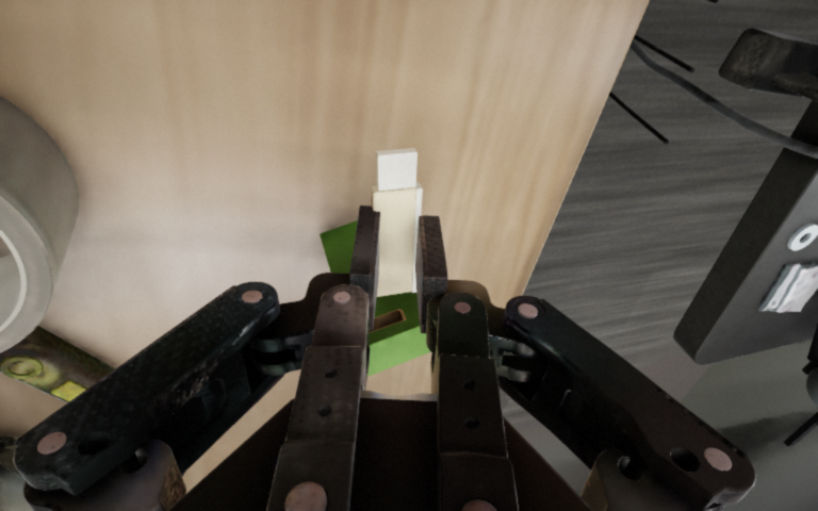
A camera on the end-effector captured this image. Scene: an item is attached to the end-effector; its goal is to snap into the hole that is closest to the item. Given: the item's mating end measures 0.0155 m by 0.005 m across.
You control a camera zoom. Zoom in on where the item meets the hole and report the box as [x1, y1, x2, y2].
[250, 120, 490, 360]
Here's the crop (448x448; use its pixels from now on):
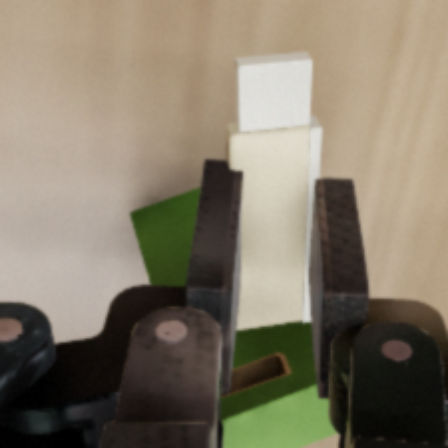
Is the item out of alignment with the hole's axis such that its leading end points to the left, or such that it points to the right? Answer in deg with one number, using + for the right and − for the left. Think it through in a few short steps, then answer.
Leading end at (270, 319)
50 mm back along its center line: (272, 90)
If it were straight, that would be at (204, 111)
The difference has a component of 72.5 px to the right
At about 6.25 px/mm, that's 72.5 / 6.25 = 11.6 mm
Its back end leans asin(11.6 / 50) = 13° that way, so its leading end points to the left
=> -13
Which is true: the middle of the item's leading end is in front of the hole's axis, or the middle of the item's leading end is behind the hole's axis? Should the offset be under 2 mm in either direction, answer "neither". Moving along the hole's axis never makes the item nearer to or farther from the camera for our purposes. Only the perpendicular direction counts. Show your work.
Leading end at (270, 319), hole at (246, 377)
Gap along the axis ≈ 18.4 mm
Pushed straight in, it lands at (289, 377)
Its miss has a component of 14.9 px toward the viewer
Scale that way ≈ 3.68 px/mm
Offset = 14.9 / 3.68 = 4.0 mm
=> In front
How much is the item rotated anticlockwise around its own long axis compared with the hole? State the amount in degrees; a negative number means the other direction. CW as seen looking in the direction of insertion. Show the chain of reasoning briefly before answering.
Across its leading end, its midline runs from (231, 325) to (309, 313)
Matched to the hole, that would run from (232, 327) to (308, 312)
So it's rolled about 3° clockwise
=> -3
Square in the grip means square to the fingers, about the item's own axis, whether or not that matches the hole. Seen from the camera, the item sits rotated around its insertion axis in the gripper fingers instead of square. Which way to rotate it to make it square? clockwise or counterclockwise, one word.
clockwise
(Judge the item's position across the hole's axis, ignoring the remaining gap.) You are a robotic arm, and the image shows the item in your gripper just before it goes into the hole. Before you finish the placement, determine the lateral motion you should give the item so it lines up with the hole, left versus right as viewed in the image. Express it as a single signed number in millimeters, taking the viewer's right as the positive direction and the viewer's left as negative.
-8.4 mm
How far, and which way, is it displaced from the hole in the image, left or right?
8.4 mm right
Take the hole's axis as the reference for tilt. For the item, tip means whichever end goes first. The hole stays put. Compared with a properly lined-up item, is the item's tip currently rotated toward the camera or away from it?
The tip is rotated 2° toward the camera.
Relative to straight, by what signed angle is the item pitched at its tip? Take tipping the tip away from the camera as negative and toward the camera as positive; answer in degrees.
+2°
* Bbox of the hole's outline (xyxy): [207, 355, 284, 397]
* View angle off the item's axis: 47°
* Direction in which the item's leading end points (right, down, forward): [-0.02, 0.78, 0.62]
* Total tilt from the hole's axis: 14°
